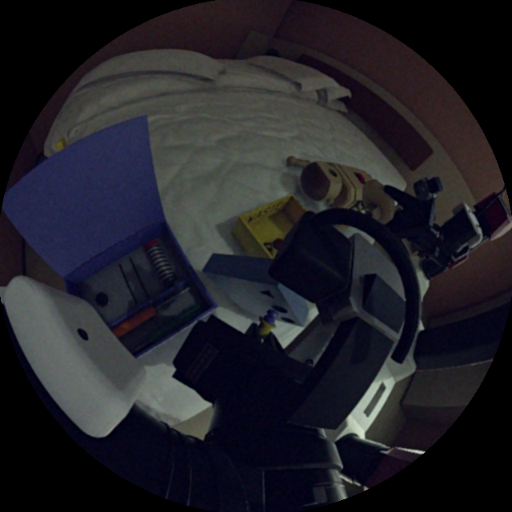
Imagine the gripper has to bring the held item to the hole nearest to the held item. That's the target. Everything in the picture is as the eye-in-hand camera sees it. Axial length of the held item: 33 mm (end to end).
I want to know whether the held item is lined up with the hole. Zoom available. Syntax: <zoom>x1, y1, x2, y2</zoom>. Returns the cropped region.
<zoom>230, 280, 330, 380</zoom>
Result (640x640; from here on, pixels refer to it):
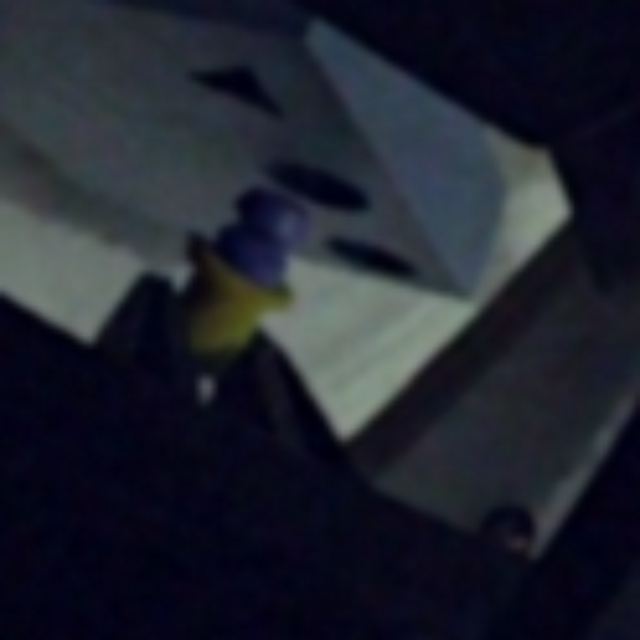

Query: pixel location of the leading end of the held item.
[283, 200]

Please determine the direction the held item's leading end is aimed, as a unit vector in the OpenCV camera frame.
[0.49, -0.87, 0.06]

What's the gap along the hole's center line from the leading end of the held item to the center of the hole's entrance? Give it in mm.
6 mm

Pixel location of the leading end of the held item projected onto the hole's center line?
[301, 219]

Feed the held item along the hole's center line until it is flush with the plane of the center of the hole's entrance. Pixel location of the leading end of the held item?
[297, 166]

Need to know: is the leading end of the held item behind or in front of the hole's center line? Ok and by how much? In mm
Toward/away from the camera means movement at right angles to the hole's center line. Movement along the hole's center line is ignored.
Hard to tell from this view: probably between 10 mm in front and 4 mm behind. A closer look or another angle would help.

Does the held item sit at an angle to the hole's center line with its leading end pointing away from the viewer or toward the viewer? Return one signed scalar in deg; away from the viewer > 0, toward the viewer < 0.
-24

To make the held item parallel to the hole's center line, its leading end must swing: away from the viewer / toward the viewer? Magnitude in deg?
24° away

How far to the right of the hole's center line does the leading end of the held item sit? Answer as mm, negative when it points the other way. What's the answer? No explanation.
-4

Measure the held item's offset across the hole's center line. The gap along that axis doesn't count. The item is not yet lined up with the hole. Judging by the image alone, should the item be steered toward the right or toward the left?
Toward the right

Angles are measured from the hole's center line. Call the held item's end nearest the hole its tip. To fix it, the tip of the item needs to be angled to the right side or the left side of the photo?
It needs to be angled to the left side.

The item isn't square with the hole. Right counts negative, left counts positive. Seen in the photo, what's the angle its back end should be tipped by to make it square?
-9°

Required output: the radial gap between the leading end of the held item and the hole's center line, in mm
9
